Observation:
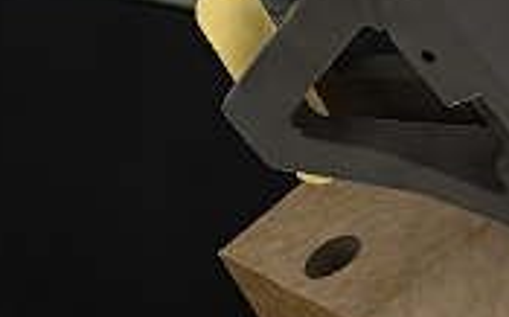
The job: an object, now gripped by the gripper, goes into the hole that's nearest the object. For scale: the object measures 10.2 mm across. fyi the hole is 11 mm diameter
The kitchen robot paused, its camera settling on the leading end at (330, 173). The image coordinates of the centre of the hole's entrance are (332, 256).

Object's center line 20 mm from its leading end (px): (272, 81)
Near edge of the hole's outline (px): (340, 270)
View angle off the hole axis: 62°
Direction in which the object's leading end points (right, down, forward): [0.48, 0.73, 0.49]
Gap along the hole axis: 15 mm
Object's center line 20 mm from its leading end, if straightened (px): (272, 82)
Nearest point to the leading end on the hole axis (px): (290, 191)
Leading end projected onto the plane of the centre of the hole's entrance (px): (372, 238)
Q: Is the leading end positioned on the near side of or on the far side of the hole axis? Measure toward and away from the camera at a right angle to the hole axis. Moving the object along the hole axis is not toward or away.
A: Near side
